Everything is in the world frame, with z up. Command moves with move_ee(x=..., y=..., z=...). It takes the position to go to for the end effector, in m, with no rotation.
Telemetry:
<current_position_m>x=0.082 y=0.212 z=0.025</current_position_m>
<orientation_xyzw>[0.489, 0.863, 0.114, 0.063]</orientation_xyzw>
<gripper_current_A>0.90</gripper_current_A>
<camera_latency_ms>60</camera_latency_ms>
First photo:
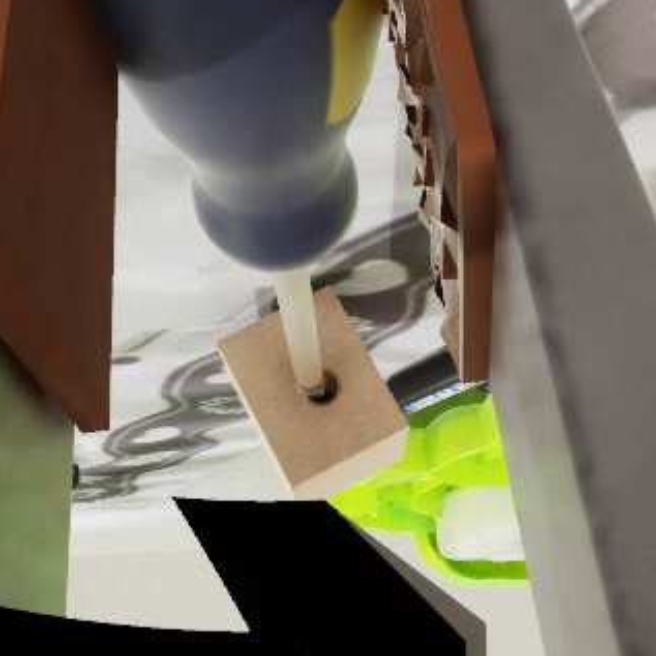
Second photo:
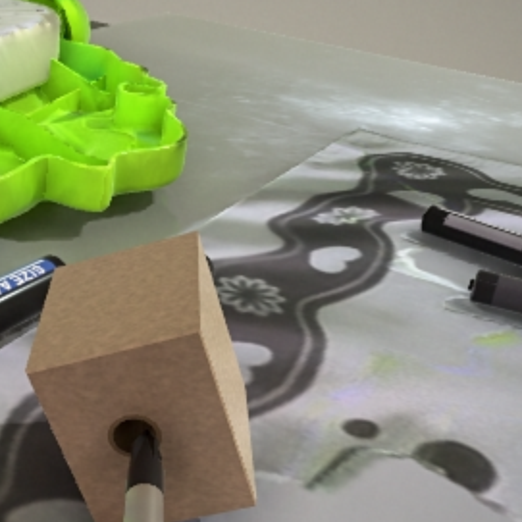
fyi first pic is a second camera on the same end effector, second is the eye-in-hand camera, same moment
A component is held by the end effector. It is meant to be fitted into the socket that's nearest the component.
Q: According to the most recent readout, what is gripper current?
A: 0.90 A

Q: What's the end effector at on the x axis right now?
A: 0.082 m
